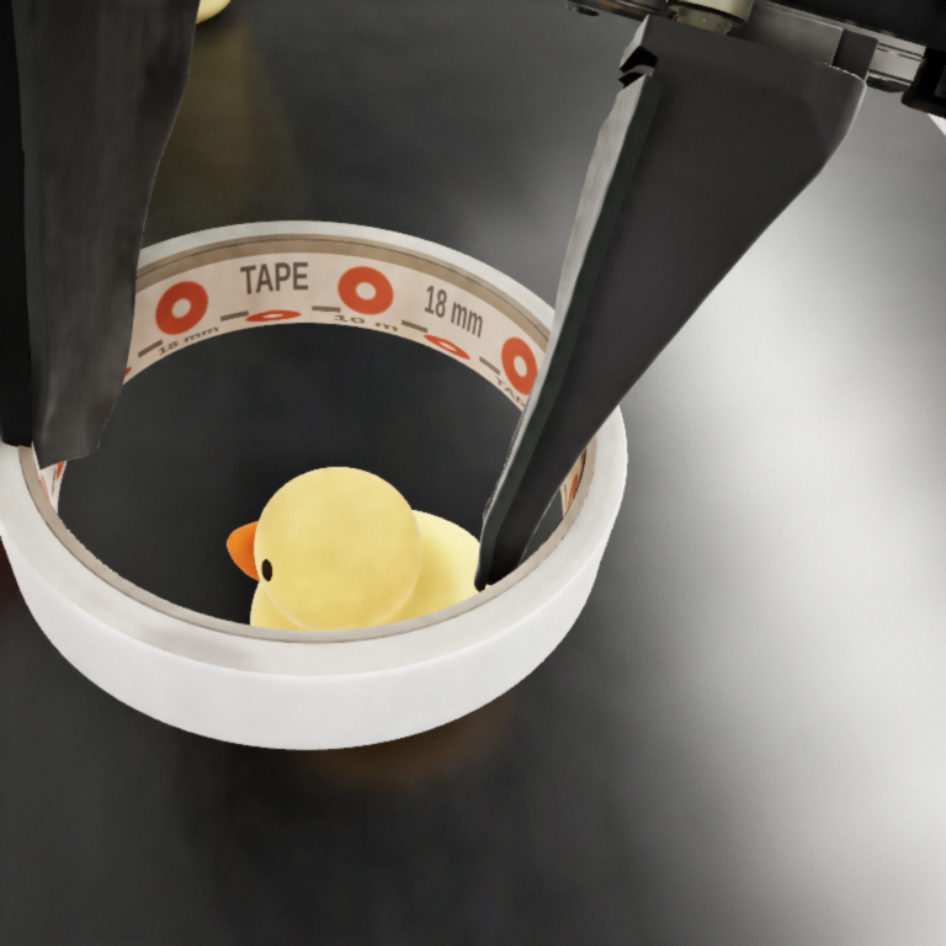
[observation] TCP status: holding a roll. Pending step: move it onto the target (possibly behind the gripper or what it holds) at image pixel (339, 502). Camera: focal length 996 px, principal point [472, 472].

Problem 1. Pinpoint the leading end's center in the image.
[318, 484]

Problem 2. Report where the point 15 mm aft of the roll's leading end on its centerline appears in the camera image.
[319, 415]

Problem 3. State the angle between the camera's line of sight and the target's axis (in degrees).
36.9°

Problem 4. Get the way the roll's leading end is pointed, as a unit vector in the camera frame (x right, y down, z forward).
[-0.12, 0.67, 0.73]

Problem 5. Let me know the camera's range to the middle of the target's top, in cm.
16.2 cm

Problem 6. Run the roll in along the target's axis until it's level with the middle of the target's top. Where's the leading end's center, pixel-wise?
[318, 508]

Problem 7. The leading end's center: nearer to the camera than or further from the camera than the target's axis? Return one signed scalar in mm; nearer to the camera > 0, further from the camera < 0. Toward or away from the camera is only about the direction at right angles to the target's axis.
1.2

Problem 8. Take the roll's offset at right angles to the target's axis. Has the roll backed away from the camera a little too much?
No

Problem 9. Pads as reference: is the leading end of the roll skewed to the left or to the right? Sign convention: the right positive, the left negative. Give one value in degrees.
4.2

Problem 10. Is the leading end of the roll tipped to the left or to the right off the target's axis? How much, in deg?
Left, 1.3°

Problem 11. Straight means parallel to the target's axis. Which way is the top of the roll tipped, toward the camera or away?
away
